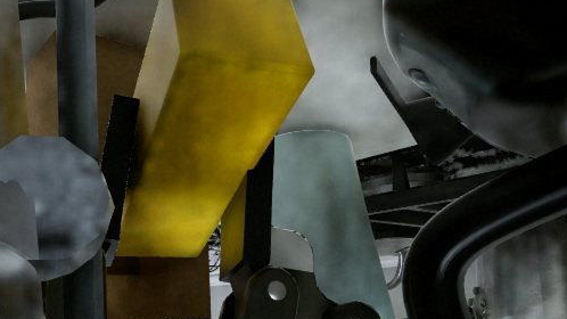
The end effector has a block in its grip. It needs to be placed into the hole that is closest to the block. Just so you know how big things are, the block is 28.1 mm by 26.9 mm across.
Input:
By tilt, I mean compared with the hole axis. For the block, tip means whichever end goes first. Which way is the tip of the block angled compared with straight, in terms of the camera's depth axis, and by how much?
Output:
Away from the camera, 10°
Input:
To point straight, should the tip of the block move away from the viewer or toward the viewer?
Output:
toward
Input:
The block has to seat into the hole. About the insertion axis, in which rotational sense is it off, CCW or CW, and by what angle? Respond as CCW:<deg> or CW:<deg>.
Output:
CW:4
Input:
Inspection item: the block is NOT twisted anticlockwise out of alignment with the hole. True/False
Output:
True
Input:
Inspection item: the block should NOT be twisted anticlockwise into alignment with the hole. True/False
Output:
False
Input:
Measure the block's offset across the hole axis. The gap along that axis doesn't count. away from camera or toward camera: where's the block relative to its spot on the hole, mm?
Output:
away from camera, 4.5 mm
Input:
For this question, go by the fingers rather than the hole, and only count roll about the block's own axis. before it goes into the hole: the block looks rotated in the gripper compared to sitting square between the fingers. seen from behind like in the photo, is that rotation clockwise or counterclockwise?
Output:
counterclockwise
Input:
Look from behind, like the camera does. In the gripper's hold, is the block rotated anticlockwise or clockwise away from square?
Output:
It's rotated anticlockwise by 10 degrees.
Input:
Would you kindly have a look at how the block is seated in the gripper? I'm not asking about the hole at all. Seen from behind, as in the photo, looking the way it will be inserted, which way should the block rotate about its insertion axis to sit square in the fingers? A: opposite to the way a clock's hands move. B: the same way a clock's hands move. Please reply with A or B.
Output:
B
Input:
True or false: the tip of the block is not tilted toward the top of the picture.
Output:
True
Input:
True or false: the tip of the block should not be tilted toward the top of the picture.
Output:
False
